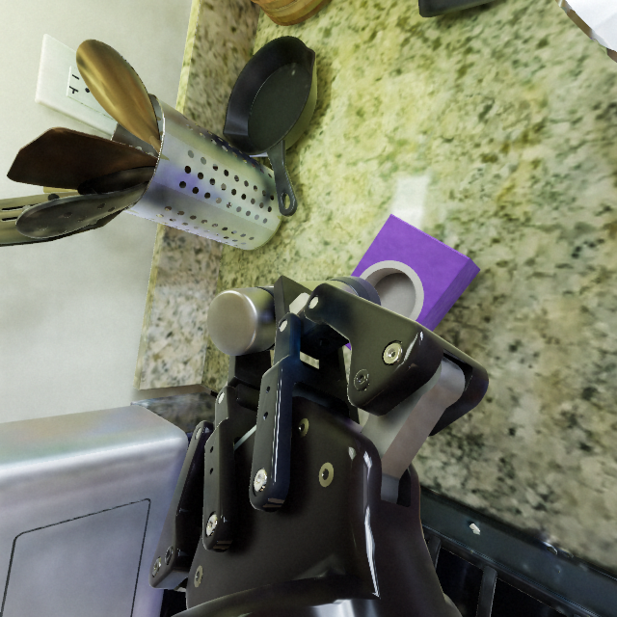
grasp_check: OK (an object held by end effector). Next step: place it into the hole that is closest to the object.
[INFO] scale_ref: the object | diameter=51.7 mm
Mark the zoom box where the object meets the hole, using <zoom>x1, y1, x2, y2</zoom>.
<zoom>140, 100, 510, 470</zoom>
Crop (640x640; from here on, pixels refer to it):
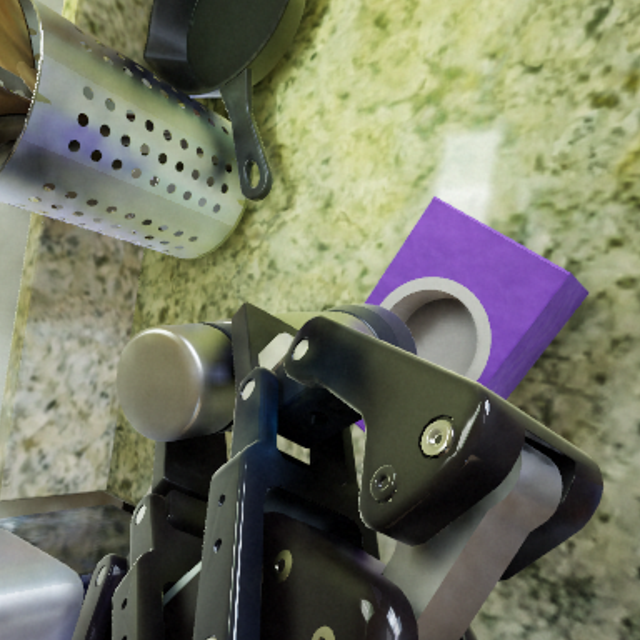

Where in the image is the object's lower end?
(365, 359)

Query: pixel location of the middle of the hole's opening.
(424, 341)

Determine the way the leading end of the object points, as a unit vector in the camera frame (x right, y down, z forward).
[0.50, -0.05, 0.86]

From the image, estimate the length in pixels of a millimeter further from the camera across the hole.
1.8

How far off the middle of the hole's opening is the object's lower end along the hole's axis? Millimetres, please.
43.9 mm

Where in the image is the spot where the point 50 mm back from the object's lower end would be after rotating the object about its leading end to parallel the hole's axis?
(305, 347)

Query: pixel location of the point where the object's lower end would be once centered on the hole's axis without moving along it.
(386, 330)

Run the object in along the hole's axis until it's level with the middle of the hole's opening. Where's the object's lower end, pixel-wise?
(405, 366)

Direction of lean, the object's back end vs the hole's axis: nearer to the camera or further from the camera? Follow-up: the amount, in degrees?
Nearer, 7.8°

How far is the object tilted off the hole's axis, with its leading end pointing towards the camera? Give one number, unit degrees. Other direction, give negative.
-7.8

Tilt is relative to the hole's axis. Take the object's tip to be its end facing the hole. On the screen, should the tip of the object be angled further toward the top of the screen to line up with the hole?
No

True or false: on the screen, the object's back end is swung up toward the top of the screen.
False

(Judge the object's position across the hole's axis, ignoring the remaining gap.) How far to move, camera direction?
7.3 mm toward the camera.
